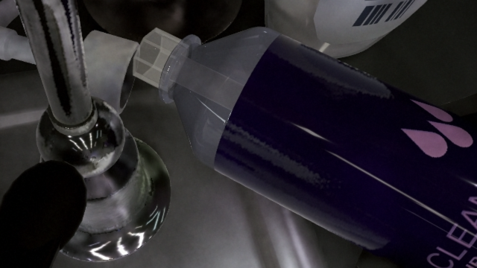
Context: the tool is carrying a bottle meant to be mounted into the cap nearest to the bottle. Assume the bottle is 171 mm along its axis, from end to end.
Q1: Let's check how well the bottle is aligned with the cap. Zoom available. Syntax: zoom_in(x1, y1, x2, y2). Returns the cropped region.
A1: zoom_in(100, 0, 320, 220)
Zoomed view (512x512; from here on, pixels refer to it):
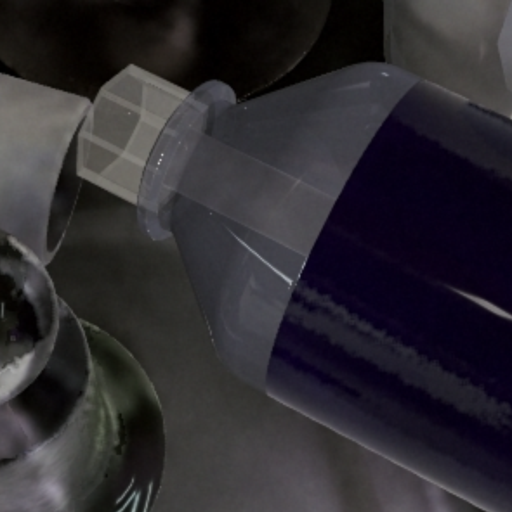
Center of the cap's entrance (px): [69, 184]
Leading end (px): [113, 124]
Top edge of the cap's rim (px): [88, 114]
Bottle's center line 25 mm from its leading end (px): [265, 200]
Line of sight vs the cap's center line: 81°
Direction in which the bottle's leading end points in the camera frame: [-0.88, -0.45, 0.15]
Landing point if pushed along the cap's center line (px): [91, 118]
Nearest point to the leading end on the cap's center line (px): [91, 191]

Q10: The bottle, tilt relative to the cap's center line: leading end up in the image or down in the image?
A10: Up

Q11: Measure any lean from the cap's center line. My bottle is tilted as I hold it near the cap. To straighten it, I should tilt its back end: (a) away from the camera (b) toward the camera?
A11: a

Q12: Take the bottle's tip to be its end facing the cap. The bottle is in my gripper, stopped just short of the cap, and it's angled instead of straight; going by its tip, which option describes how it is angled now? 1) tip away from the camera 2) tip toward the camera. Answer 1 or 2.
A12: 1
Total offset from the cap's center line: 11 mm
